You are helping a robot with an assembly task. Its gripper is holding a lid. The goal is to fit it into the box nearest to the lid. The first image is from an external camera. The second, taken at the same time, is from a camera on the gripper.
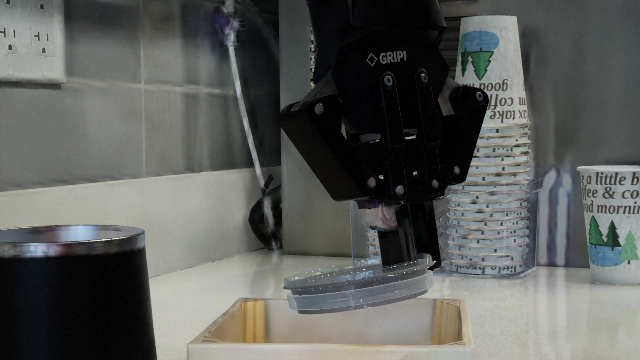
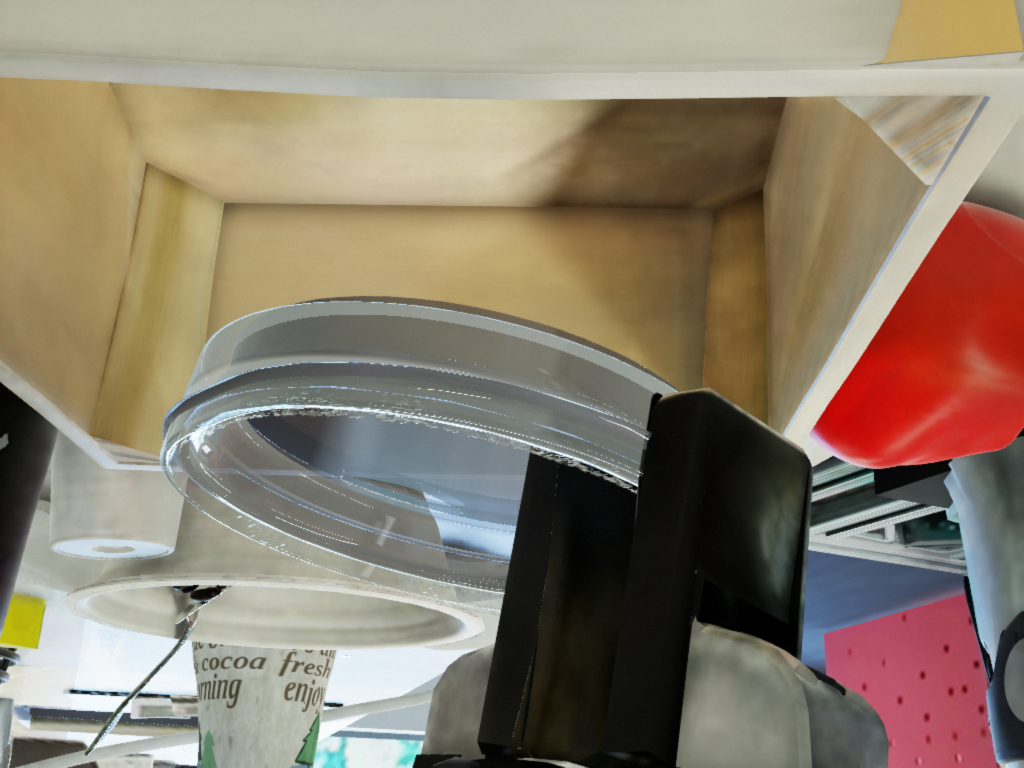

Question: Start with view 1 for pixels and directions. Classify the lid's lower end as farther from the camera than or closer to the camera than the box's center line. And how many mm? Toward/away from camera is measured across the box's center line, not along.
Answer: closer, 2.8 mm
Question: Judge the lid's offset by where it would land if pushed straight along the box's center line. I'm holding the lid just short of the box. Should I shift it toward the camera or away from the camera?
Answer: I should shift it away from the camera.
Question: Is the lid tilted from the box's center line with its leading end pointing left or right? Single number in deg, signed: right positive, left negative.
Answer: 9
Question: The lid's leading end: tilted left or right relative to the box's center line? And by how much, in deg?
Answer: right, 9°
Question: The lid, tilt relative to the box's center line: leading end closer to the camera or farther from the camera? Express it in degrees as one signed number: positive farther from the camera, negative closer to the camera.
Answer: -4
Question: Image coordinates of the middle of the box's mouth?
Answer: (341,320)
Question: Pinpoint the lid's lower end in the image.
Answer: (362,301)
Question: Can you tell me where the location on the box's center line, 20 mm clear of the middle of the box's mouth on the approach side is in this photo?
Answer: (340,282)
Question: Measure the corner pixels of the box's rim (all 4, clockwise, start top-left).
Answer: (196,343), (245,299), (460,301), (464,347)
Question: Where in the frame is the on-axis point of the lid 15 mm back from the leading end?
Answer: (357,272)
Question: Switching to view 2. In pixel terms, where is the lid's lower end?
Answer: (472,417)
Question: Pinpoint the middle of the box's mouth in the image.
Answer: (395,342)
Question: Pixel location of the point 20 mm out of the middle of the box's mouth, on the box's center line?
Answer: (385,477)
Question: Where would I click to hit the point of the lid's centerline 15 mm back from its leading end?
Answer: (449,518)
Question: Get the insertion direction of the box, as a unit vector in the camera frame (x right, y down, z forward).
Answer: [0.03, -0.93, 0.36]
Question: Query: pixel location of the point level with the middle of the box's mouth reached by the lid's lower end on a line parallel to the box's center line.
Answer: (475,349)
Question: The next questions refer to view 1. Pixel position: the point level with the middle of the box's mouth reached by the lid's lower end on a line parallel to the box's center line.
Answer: (362,321)
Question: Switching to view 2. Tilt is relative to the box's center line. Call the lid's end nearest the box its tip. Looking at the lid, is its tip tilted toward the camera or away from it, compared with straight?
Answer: away
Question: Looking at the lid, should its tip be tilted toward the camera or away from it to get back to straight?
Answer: toward
